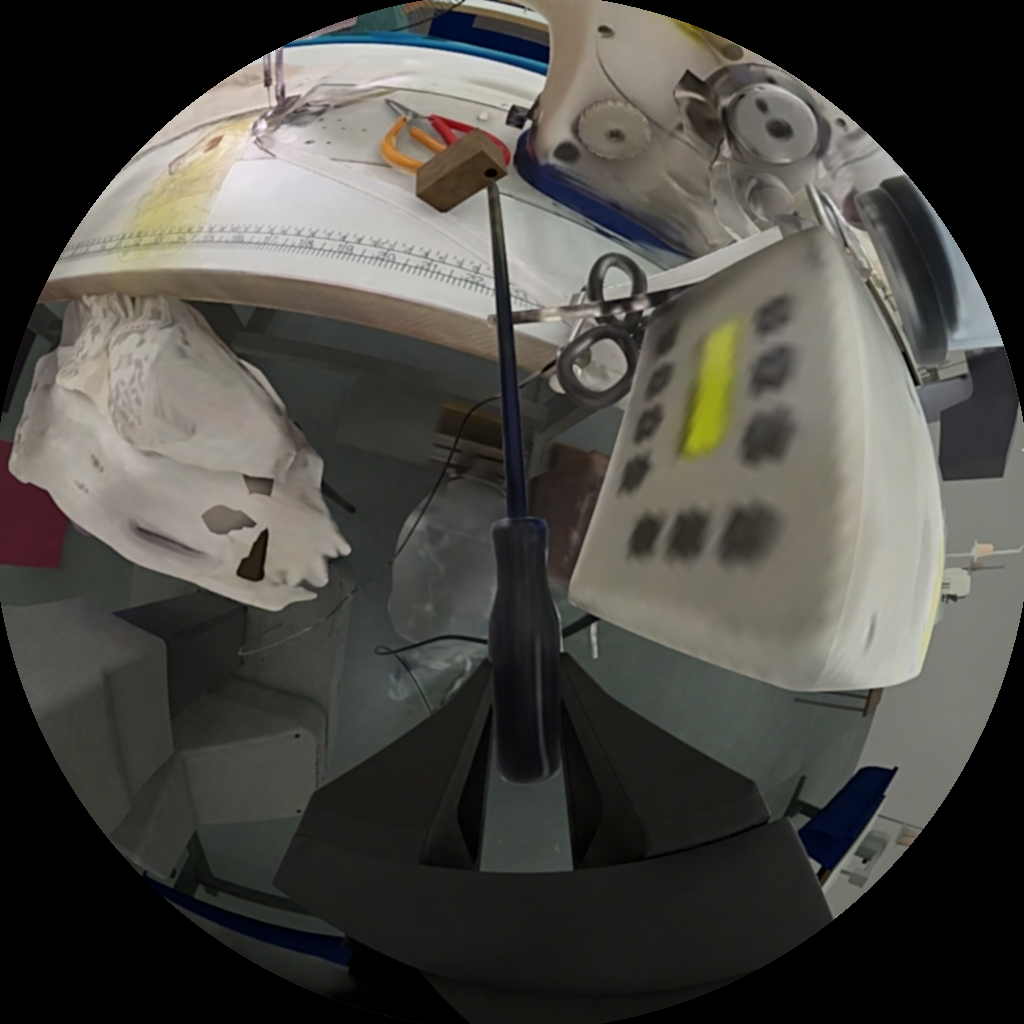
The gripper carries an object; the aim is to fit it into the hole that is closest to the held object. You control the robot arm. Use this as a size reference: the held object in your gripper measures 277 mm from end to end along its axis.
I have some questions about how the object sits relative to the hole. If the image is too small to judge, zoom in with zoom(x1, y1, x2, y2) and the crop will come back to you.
zoom(430, 140, 530, 240)
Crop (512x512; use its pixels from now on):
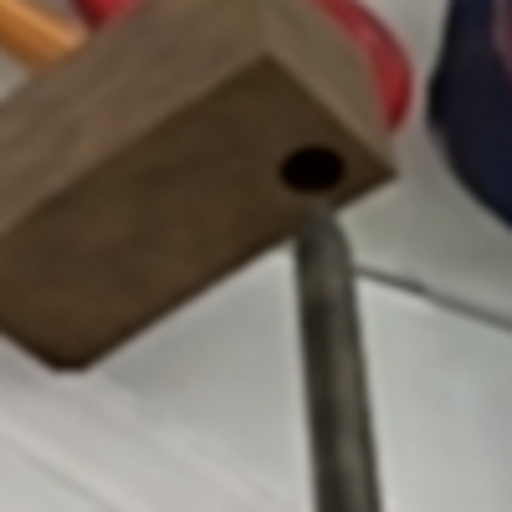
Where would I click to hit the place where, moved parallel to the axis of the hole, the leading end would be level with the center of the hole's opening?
(315, 193)
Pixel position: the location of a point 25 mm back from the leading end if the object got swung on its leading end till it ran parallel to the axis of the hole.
(342, 326)
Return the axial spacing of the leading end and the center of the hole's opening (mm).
2.8
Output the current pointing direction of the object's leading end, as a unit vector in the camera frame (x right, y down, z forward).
[-0.06, -0.99, 0.15]
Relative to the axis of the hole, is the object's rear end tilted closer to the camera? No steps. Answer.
yes
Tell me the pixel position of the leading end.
(318, 205)
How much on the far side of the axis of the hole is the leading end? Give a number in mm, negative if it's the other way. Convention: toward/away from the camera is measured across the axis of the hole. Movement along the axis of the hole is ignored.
3.5
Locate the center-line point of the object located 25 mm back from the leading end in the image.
(324, 309)
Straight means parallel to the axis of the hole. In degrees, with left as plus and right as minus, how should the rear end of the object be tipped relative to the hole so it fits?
-3°
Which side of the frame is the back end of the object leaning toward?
Left
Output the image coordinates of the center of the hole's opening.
(312, 170)
